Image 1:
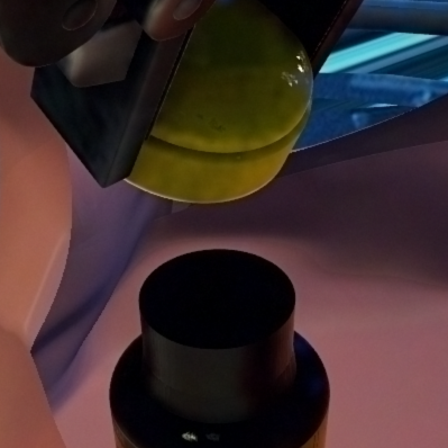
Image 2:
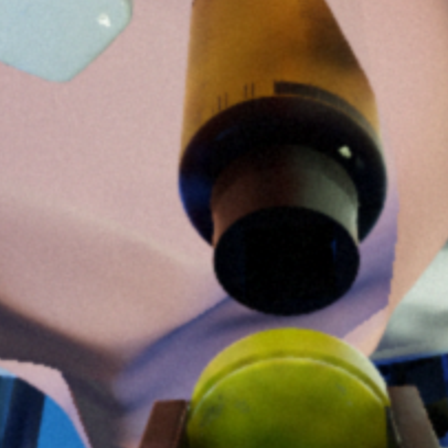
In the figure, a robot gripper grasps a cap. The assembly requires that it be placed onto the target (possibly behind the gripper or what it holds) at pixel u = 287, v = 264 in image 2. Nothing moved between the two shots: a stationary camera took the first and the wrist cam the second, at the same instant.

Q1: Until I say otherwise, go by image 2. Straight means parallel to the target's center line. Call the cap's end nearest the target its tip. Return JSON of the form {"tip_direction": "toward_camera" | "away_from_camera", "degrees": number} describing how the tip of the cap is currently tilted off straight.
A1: {"tip_direction": "away_from_camera", "degrees": 23}

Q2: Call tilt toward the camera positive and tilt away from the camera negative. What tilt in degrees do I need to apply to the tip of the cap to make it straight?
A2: +23°

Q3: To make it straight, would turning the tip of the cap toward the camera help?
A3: Yes

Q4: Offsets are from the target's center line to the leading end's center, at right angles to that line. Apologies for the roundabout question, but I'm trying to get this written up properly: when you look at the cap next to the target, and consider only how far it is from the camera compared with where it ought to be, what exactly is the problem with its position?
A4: It's too far from the camera
